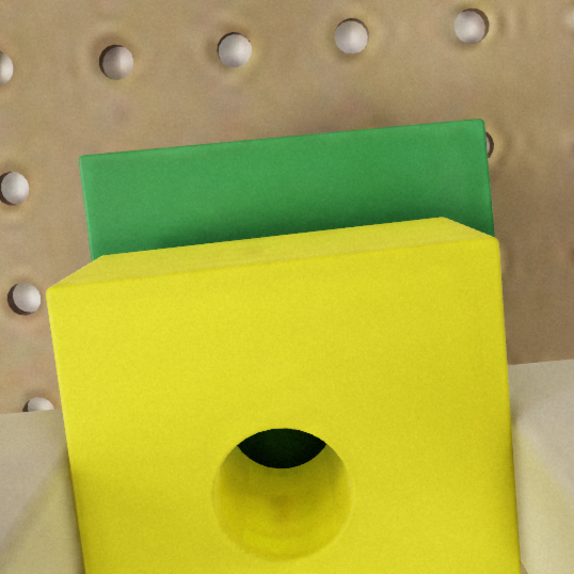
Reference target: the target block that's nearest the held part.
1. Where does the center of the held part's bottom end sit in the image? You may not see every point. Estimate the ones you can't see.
(292, 416)
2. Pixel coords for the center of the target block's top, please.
(304, 342)
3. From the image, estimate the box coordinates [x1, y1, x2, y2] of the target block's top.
[74, 112, 521, 556]
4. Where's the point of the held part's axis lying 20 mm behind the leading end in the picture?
(295, 464)
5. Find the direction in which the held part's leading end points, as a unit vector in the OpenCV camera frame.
[-0.01, -0.13, 0.99]
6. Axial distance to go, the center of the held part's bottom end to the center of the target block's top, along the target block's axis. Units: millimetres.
Unclear when looking along the axis: about 0 to 10 mm. A look from the side would settle it.
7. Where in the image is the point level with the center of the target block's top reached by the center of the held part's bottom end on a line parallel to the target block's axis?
(292, 403)
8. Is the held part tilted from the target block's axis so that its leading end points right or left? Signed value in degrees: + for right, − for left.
-1
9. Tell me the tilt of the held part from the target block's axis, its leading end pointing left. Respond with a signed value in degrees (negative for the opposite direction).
+1
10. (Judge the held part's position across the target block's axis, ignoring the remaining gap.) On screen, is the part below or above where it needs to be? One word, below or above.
below
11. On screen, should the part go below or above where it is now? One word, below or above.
above
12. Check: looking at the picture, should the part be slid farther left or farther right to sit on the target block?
Farther right
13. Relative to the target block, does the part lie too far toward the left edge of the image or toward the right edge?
It lies too far toward the left edge.
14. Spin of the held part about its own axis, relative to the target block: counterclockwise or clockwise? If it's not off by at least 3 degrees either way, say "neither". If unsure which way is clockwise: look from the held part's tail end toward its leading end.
neither
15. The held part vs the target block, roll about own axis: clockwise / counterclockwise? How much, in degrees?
1 degree counterclockwise
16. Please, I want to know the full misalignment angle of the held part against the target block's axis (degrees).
1
